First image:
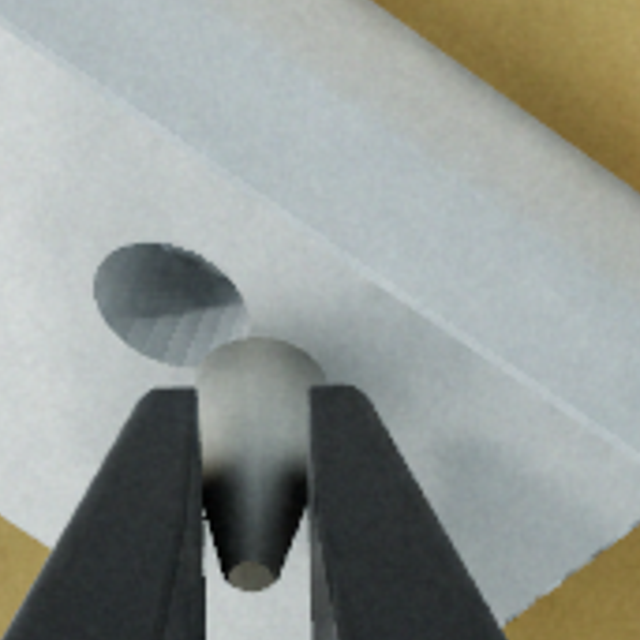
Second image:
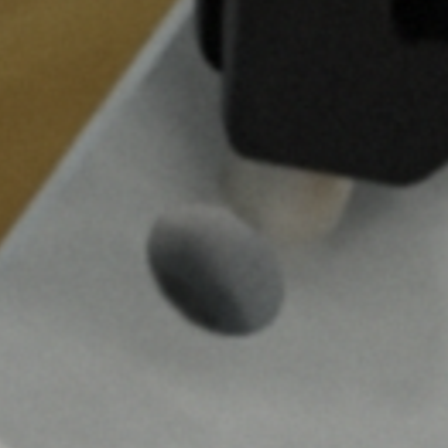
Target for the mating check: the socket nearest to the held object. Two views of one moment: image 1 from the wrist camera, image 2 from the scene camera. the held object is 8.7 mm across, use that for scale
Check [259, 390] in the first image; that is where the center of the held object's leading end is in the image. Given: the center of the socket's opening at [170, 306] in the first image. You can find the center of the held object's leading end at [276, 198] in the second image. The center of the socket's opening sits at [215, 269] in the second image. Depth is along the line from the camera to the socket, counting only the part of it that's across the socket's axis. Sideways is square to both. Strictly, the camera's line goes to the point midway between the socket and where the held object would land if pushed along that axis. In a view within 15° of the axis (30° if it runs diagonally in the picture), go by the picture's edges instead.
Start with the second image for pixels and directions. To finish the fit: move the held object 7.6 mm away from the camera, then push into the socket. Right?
No. That move goes the wrong way. Tilt the held object's rear end 12° right and 9° towards the camera, pivoting on its leading end. Shift the held object 7.6 mm towards the camera. Then push it straight in.
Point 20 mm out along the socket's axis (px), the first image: [51, 566]
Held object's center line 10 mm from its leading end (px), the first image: [253, 514]
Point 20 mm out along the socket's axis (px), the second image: [358, 121]
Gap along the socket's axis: 1.2 mm
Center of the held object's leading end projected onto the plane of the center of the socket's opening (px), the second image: [267, 206]
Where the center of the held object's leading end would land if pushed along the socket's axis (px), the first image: [264, 377]
